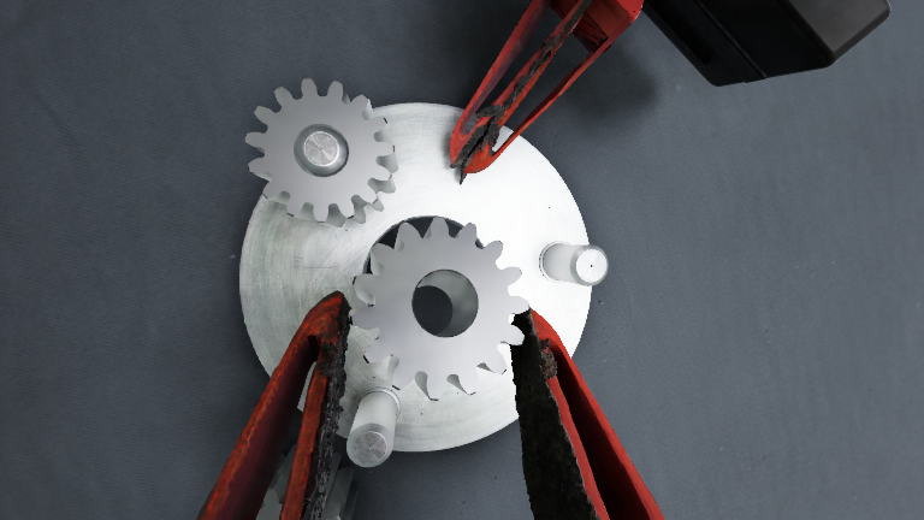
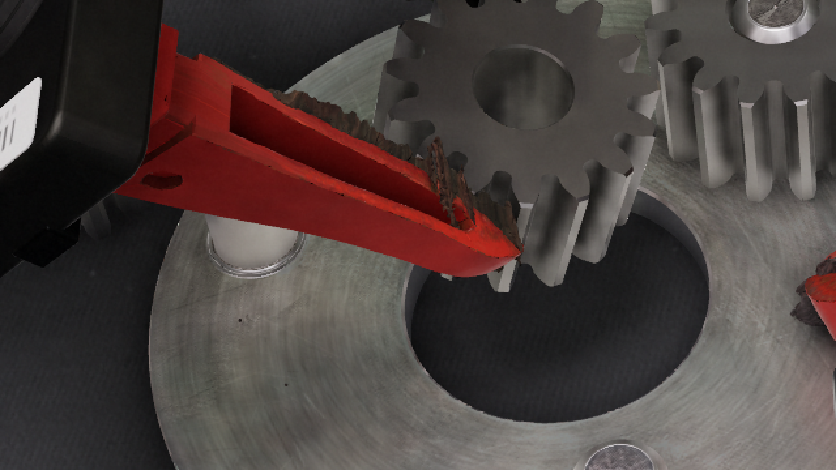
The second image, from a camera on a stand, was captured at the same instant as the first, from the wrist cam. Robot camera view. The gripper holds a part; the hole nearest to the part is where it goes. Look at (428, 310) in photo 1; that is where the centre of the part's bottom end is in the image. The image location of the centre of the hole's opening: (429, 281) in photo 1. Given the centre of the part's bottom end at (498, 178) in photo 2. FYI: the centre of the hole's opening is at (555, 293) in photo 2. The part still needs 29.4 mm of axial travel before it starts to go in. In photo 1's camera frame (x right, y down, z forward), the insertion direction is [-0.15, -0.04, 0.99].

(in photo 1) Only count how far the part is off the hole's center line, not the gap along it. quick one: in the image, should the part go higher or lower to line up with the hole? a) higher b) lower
a
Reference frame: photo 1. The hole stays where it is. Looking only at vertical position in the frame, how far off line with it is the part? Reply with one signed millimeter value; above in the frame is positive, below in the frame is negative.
-5.7 mm
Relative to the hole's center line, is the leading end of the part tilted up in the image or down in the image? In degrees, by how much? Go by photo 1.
15° down
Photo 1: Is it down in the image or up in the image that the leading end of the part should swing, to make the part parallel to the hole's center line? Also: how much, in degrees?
15° up
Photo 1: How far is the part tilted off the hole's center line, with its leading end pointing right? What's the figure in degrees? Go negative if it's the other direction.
-7
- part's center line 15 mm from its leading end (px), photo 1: (437, 306)
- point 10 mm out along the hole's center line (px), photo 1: (431, 284)
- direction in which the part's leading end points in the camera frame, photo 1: [-0.26, 0.22, 0.94]
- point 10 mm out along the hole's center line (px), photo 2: (549, 256)
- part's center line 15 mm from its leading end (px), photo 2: (512, 125)
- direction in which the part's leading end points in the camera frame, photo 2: [-0.12, 0.53, 0.84]
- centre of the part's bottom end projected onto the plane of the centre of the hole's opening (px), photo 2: (520, 289)
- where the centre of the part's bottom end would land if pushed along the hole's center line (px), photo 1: (425, 295)
